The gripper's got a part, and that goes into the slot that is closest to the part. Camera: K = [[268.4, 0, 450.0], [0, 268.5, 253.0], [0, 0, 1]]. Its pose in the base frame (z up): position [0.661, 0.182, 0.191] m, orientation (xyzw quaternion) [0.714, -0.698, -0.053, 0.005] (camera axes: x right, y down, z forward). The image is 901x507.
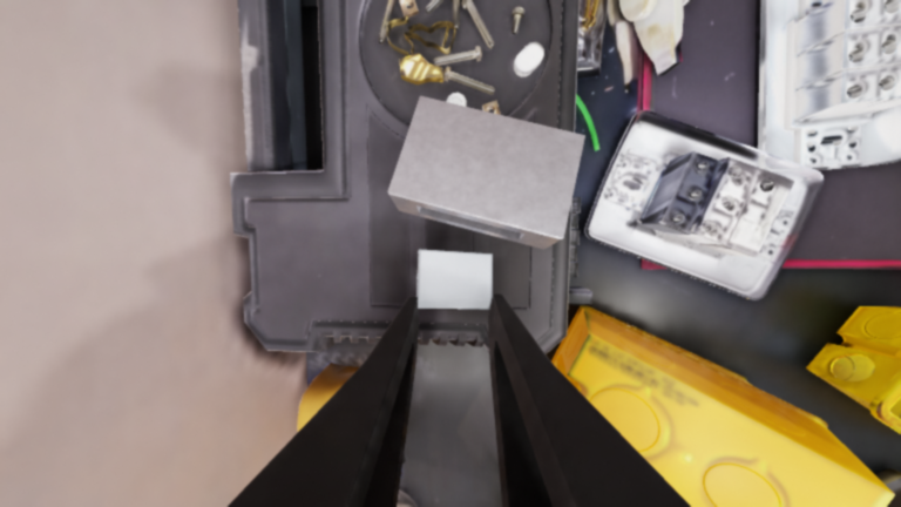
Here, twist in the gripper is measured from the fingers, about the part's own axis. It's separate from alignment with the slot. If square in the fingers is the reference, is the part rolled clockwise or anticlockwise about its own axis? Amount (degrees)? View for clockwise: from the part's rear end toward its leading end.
clockwise, 12.8 degrees

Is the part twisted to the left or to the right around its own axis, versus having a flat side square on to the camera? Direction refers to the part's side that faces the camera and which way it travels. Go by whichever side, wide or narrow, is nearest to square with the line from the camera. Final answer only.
right

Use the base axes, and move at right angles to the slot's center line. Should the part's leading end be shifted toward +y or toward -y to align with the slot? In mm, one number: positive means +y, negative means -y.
-3.2

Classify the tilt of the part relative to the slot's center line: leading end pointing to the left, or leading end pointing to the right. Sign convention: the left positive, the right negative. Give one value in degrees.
+14.0

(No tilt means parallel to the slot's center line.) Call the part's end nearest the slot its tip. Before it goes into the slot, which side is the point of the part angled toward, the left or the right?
It's angled toward the left.

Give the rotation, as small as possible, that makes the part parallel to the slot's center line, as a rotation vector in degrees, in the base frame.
[-3, 2, -14]

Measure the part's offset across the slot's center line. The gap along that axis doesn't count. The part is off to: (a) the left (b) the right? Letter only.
a

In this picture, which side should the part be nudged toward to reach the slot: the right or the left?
It should be nudged toward the right.

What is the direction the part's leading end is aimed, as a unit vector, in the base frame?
[0.97, 0.01, -0.22]

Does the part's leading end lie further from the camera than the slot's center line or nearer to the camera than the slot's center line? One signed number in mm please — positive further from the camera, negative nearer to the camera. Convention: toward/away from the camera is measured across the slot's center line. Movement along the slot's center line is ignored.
+20.9

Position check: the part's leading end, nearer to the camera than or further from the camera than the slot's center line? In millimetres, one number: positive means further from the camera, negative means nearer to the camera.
+20.9

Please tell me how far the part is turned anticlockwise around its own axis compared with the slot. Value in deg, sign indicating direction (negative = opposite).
-14.3
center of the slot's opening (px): (469, 223)
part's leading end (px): (456, 252)
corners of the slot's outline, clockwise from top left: (416, 205), (525, 234), (519, 239), (419, 213)
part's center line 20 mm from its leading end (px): (454, 307)
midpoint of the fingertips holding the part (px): (454, 306)
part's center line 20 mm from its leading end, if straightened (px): (441, 305)
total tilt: 14.1 degrees
